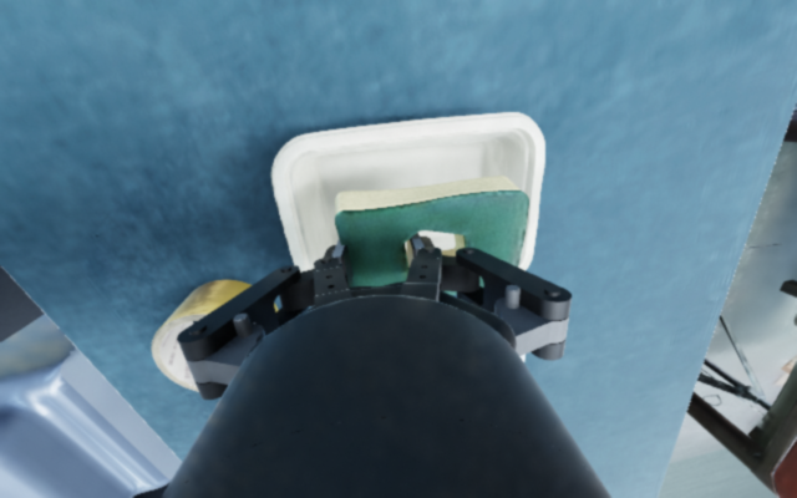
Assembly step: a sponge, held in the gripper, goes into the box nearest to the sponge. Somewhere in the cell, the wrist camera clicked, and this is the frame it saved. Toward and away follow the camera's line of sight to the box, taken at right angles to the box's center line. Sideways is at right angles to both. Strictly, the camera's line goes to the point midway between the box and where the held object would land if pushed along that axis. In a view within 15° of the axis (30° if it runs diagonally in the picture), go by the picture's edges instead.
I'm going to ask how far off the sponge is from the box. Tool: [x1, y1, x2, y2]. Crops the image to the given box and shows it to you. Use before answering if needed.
[180, 0, 580, 400]
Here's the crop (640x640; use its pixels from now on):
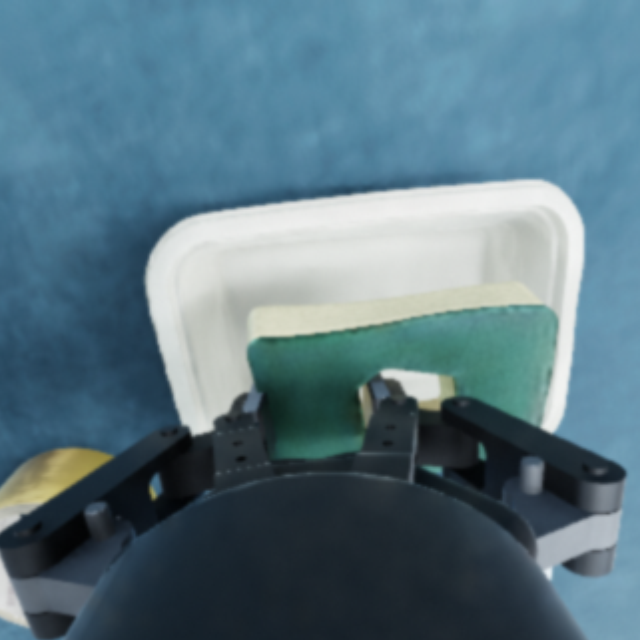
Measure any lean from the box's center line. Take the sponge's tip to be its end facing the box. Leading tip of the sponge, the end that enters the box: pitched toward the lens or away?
Toward the lens
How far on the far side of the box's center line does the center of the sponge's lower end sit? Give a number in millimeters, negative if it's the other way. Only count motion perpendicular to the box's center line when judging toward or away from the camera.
+6.2
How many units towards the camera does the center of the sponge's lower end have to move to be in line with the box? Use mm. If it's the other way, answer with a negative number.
+6.2
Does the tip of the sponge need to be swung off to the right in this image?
No.
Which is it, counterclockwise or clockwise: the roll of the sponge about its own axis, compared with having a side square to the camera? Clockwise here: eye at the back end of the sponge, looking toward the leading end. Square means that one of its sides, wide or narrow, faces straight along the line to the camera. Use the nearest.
clockwise
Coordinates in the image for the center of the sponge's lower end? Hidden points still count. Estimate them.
(388, 374)
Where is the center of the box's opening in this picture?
(379, 351)
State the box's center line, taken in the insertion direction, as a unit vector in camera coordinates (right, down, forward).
[-0.12, -0.42, 0.90]
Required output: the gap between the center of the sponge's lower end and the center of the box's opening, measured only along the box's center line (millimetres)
12.6 mm
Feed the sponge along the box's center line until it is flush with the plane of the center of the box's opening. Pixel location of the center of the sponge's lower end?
(383, 364)
